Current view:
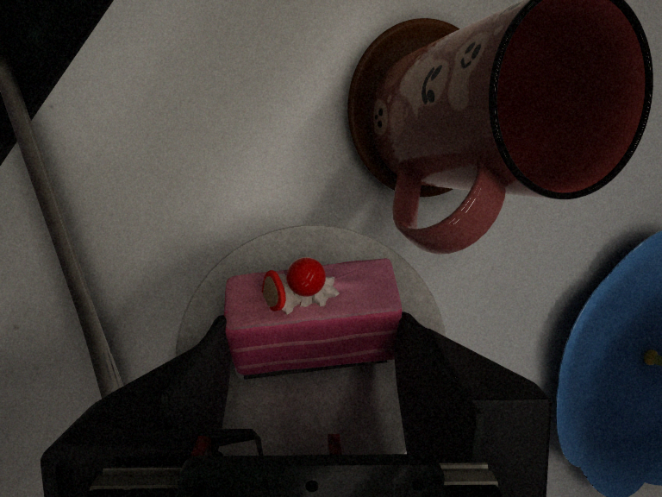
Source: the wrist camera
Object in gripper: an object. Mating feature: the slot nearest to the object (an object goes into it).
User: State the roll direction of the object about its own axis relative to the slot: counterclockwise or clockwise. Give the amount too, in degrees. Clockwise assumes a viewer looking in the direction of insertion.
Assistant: clockwise, 2 degrees

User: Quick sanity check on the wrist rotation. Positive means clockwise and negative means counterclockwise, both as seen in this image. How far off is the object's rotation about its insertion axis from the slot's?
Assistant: 2°

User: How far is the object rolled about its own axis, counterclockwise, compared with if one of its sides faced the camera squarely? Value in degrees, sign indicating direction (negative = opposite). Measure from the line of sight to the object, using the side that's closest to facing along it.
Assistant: -2

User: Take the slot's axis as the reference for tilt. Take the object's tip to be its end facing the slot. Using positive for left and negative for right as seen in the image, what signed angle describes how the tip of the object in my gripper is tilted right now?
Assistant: -2°

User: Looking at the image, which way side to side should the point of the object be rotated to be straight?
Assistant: Left

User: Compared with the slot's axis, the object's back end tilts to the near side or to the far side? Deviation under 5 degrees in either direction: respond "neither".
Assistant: far side

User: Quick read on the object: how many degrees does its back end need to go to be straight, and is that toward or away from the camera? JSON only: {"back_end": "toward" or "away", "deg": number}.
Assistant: {"back_end": "toward", "deg": 11}

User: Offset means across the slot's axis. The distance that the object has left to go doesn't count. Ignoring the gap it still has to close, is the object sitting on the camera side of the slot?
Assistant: Yes

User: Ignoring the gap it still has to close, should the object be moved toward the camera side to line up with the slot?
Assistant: No
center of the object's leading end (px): (314, 339)
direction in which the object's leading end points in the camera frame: [0.04, 0.65, 0.76]
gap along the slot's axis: 4.1 mm
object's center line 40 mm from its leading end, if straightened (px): (312, 302)
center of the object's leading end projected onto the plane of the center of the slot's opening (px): (314, 342)
